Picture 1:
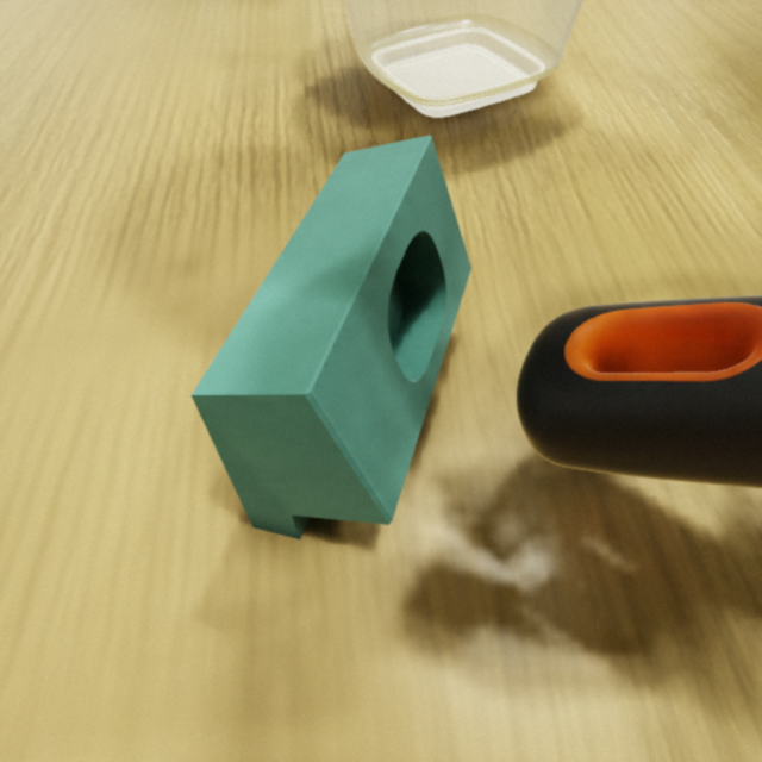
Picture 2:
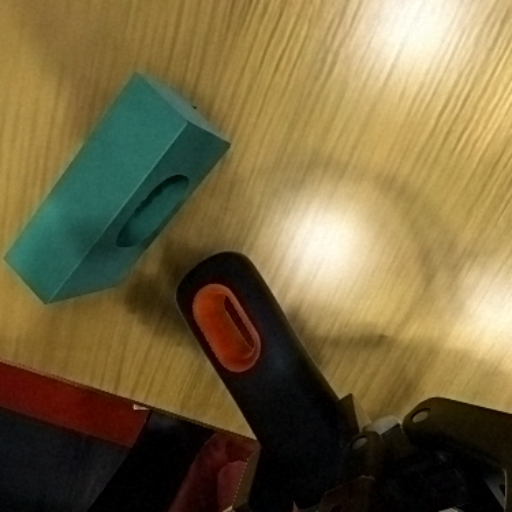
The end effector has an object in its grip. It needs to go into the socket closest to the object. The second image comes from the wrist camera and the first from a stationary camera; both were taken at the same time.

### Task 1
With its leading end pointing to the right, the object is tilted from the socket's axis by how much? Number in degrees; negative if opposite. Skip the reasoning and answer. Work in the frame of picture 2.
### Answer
11

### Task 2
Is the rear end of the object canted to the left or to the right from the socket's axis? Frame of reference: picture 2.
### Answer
left

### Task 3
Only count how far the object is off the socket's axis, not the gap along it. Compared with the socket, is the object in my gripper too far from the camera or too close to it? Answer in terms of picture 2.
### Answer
It's too far from the camera.

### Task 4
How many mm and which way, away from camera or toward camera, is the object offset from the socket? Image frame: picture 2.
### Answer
19.6 mm away from the camera.

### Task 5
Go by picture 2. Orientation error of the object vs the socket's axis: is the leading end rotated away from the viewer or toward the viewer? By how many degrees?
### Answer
0°

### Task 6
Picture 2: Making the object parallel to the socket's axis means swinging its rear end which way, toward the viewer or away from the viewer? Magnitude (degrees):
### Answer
0°
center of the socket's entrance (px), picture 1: (419, 303)
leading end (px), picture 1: (531, 378)
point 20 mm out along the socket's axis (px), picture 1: (504, 297)
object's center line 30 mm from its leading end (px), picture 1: (675, 389)
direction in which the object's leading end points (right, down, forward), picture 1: [-0.80, -0.08, 0.59]
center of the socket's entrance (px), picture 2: (153, 212)
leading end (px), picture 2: (201, 264)
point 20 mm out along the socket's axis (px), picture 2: (188, 247)
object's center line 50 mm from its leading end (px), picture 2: (266, 363)
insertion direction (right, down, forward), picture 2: [-0.71, -0.69, 0.12]
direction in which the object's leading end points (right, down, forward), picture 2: [-0.56, -0.82, 0.14]
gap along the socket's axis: 23.7 mm
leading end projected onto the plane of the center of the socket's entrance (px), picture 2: (163, 226)
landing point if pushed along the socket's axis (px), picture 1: (433, 380)

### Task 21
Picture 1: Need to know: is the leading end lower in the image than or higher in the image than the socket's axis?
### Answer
lower

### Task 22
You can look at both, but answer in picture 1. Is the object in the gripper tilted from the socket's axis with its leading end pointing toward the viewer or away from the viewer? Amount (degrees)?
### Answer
away, 10°

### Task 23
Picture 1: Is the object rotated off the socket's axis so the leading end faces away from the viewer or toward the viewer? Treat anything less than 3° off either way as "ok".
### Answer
away
